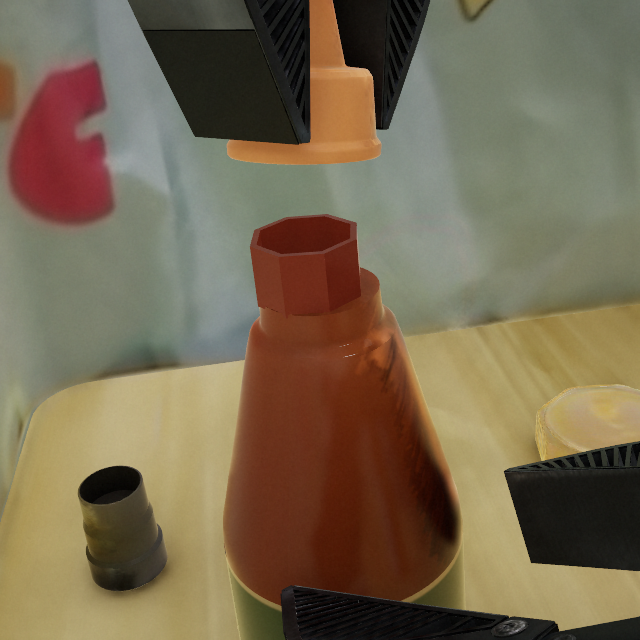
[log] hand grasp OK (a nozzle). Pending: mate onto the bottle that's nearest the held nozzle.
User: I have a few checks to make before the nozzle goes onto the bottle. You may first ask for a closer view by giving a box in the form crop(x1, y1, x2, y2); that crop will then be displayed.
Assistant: crop(160, 70, 410, 320)
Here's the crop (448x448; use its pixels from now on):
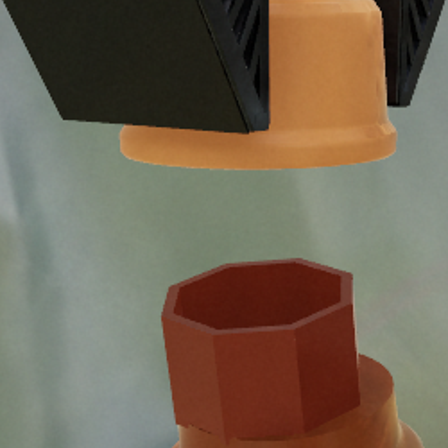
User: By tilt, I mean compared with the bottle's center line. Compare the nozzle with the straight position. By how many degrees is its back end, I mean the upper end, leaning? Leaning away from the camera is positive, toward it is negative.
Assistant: +10.1°
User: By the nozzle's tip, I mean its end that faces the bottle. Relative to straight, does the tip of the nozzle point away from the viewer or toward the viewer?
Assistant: toward
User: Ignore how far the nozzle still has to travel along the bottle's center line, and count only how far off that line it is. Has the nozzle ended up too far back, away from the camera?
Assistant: No
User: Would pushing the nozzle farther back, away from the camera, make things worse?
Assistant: No
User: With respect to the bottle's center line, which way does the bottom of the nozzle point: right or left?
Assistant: left
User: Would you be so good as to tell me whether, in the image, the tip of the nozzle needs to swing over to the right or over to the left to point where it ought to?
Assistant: It needs to swing 5.4° over to the right.
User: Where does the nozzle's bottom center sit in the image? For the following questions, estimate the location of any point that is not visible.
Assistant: (258, 153)
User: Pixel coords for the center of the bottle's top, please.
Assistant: (258, 294)
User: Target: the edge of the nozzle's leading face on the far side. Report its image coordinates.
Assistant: (254, 138)
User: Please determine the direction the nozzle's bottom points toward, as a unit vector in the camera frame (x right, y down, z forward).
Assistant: [0.00, 0.96, 0.29]
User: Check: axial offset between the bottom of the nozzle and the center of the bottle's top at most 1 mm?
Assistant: no
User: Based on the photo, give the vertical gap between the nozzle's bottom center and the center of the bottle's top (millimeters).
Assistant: 18.3 mm
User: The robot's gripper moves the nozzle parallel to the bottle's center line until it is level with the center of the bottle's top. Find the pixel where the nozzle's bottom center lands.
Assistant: (273, 297)
